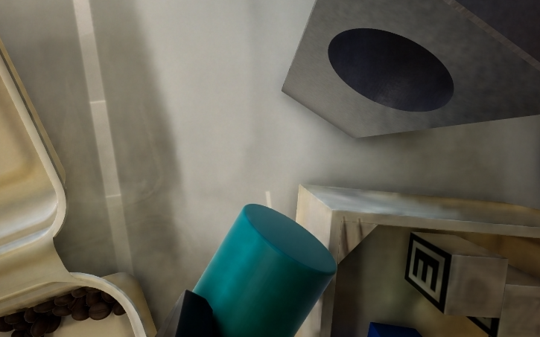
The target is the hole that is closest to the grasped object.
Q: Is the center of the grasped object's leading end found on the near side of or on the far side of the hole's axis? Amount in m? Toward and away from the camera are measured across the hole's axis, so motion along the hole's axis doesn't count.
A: 0.0017 m to the near side
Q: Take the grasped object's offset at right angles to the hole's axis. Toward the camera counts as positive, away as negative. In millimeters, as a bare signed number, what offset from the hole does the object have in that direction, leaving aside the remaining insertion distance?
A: 1.7
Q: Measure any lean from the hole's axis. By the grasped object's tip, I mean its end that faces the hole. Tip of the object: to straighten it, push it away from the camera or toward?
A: Away
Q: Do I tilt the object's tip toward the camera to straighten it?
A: No.
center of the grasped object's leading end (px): (290, 233)
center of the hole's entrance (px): (382, 76)
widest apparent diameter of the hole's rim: 133 px
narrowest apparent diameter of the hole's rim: 71 px
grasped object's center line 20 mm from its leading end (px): (253, 292)
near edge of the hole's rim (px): (405, 37)
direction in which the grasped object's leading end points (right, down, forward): [0.51, -0.86, -0.07]
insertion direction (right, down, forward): [0.54, -0.84, 0.00]
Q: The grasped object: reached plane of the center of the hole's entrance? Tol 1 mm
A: no
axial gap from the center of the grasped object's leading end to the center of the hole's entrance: 0.0509 m
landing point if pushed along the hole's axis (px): (390, 76)
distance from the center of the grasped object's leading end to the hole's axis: 0.0024 m
